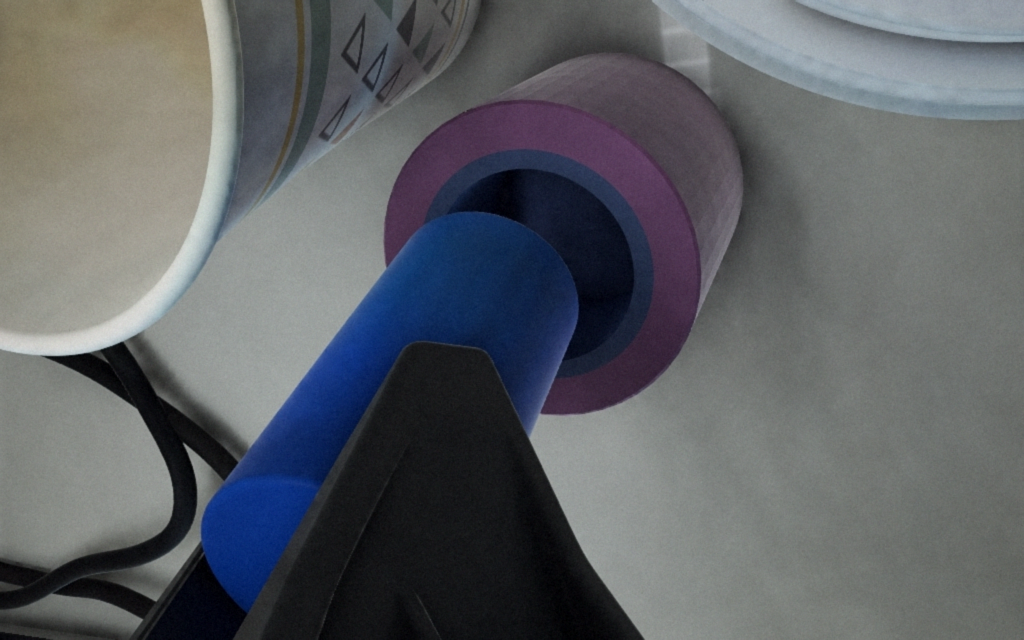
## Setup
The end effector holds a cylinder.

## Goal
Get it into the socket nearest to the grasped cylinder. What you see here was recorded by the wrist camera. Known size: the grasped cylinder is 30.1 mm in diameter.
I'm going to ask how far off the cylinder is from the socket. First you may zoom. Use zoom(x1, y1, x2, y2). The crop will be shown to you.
zoom(280, 0, 690, 410)
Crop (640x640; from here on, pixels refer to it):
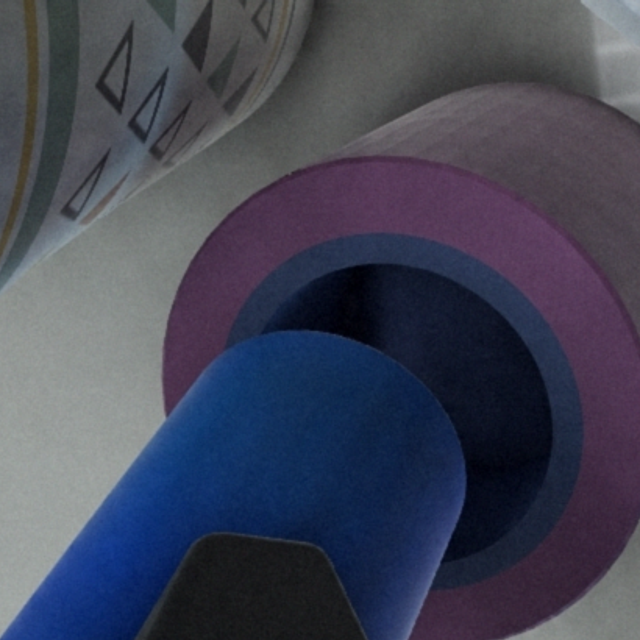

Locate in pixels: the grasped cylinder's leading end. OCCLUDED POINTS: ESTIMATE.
(323, 459)

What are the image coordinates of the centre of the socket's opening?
(394, 420)

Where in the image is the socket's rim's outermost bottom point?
(392, 564)

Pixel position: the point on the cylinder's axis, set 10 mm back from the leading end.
(292, 513)

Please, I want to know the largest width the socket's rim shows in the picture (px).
322 px

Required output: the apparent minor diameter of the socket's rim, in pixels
282 px

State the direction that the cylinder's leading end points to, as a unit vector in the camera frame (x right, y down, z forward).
[0.27, -0.55, 0.79]

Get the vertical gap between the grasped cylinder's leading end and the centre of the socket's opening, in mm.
17.2 mm

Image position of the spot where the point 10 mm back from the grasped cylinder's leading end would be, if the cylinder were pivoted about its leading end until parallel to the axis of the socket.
(285, 496)

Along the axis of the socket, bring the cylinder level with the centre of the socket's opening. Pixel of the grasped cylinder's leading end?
(378, 403)

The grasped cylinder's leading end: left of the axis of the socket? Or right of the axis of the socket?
left

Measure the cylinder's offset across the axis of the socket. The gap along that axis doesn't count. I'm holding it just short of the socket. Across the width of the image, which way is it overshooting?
To the left.

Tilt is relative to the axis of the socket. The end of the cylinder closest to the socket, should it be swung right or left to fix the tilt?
It should be swung right.

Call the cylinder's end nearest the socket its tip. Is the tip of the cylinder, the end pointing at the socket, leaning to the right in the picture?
No

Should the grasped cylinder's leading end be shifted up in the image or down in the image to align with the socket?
down

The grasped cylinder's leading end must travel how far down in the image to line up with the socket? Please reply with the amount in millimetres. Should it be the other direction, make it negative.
+1.7

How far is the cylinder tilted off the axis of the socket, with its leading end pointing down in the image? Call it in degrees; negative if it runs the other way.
-10

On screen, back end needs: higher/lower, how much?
Higher, 10°
